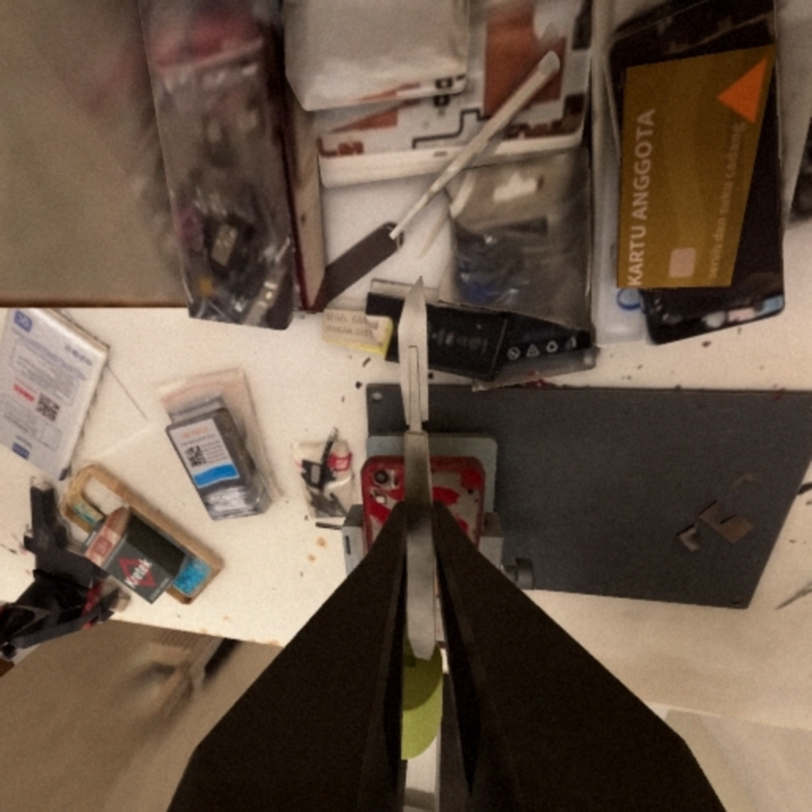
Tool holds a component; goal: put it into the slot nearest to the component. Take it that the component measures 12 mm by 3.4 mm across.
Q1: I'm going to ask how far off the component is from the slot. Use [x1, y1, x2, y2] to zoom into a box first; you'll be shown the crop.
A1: [370, 570, 530, 730]
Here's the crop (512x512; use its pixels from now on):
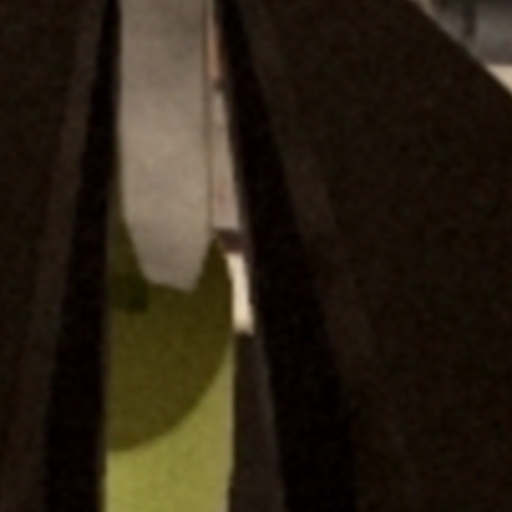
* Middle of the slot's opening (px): (101, 289)
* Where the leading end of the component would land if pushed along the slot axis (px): (171, 318)
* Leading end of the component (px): (171, 276)
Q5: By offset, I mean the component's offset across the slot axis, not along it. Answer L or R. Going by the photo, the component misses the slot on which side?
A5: R
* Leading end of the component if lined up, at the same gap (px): (100, 247)
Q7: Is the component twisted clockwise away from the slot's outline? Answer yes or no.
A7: Yes
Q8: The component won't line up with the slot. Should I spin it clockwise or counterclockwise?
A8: Spin it 9° counterclockwise.
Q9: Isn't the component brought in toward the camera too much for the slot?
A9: Yes
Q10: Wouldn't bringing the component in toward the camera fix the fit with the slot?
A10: No
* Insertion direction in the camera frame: [0.02, 0.95, 0.31]
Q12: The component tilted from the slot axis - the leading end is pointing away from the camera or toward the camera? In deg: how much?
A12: Toward, 1°
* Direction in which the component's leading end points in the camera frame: [0.04, 0.96, 0.29]
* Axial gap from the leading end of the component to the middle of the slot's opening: 8.0 mm
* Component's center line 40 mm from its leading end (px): (162, 33)
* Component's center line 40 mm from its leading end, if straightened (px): (169, 38)
